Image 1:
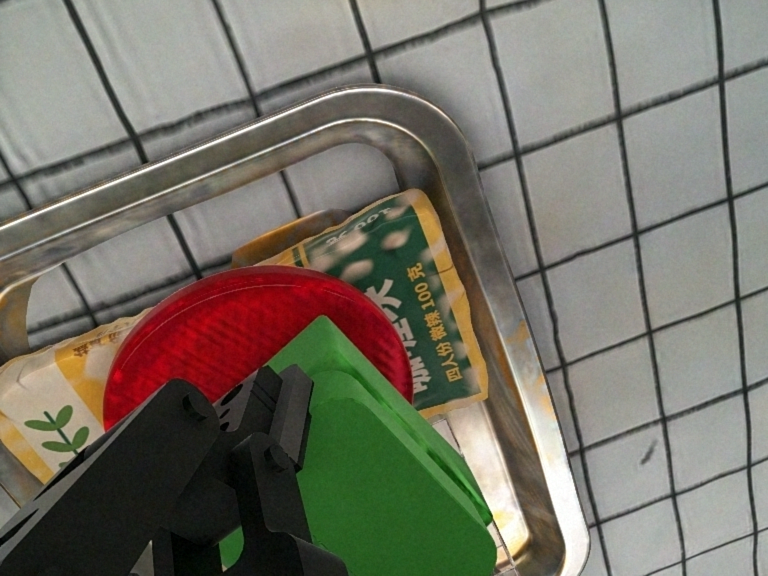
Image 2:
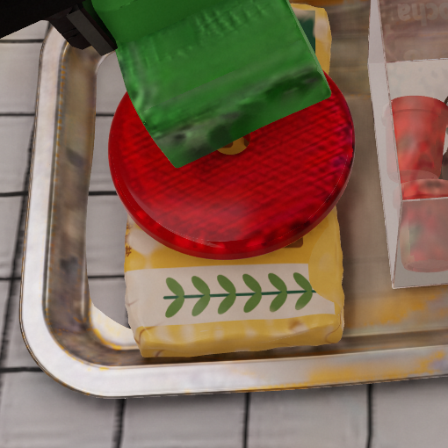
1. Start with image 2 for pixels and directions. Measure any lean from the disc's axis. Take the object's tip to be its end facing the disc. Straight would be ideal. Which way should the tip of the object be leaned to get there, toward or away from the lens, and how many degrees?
Away from the lens, 5°
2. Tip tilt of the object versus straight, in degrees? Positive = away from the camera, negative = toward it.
-5°
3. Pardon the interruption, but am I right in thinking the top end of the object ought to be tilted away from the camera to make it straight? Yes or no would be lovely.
No
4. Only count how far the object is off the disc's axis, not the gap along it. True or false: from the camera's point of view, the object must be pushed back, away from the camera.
False
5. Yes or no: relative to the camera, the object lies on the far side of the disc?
Yes
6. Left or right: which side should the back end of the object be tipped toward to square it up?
Right
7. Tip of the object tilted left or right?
Right
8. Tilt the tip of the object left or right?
Left
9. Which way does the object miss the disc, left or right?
right
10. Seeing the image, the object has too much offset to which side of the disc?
The right
